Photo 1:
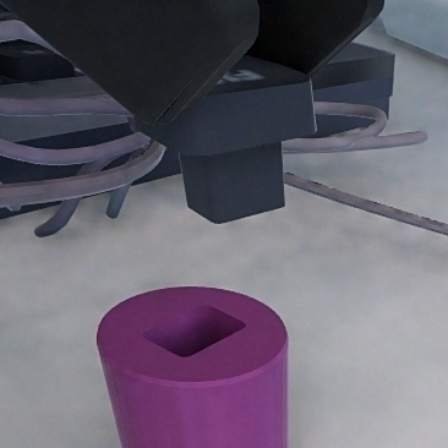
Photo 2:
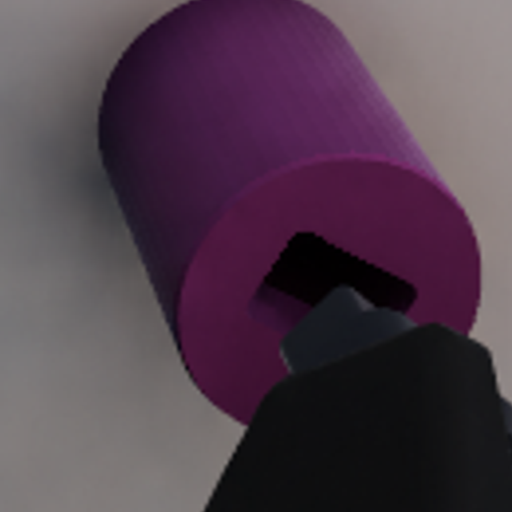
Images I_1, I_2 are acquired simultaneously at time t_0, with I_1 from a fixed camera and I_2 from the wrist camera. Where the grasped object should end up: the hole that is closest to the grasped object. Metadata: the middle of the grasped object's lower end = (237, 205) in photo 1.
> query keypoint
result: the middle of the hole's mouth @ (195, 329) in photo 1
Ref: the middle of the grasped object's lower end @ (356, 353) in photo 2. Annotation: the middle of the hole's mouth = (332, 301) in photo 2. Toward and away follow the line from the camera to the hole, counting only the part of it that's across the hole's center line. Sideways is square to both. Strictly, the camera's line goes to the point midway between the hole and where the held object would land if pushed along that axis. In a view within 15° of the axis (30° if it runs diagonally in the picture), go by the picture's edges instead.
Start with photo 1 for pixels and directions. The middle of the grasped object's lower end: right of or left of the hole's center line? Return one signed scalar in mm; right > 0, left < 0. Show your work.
Leading end at (237, 205), hole at (195, 329)
Gap along the axis ≈ 13.5 mm
Pushed straight in, it lands at (244, 323)
Its miss has a component of 48.8 px right
Scale that way ≈ 9.23 px/mm
Offset = 48.8 / 9.23 = 5.3 mm
=> 5.3
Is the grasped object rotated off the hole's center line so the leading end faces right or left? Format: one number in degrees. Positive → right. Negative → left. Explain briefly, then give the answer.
Leading end at (237, 205)
10 mm back along its center line: (224, 93)
If it were straight, that would be at (231, 94)
The difference has a component of 6.6 px left
At about 11.63 px/mm, that's 6.6 / 11.63 = 0.6 mm
Its tail end leans asin(0.6 / 10) = 3° that way, so its leading end points right
=> 3
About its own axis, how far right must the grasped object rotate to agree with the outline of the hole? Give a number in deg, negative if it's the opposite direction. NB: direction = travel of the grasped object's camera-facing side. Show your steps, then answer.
Across its leading end, its midline runs from (199, 214) to (272, 196)
Matched to the hole, that would run from (206, 218) to (266, 193)
So it's rolled about 12° left
=> 12
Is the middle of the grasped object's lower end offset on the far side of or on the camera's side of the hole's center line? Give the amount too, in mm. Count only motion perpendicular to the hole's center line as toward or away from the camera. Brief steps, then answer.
Photo 1: leading end at (237, 205), hole at (195, 329)
Photo 2: leading end at (356, 353), hole at (332, 301)
Let g be the gap along the axis, d the offset away from photo 1's camera, and s the offset to the right in photo 1
s ≈ 5.3 mm
In photo 1 it looks 12.2 mm out along the axis: 0.85 g + 0.52 d - 0.02 s = 12.2
In photo 2 it looks -0.2 mm across the axis (right is positive): -0.98 d + 0.22 s = -0.2
Solving: g = 13.6 mm, d = 1.4 mm
=> 1.4 mm to the far side
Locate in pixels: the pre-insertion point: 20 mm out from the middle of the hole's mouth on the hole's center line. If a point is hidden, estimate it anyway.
(173, 135)
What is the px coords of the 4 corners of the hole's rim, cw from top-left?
(138, 334), (205, 303), (249, 325), (184, 359)
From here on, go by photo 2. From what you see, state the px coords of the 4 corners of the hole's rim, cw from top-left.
(299, 227), (422, 289), (364, 374), (240, 314)
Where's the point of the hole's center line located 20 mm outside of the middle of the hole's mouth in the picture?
(432, 487)
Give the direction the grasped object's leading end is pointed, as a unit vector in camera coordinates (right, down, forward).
[-0.24, -0.34, 0.91]
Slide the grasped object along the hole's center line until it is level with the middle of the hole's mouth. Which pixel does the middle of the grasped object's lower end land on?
(294, 237)
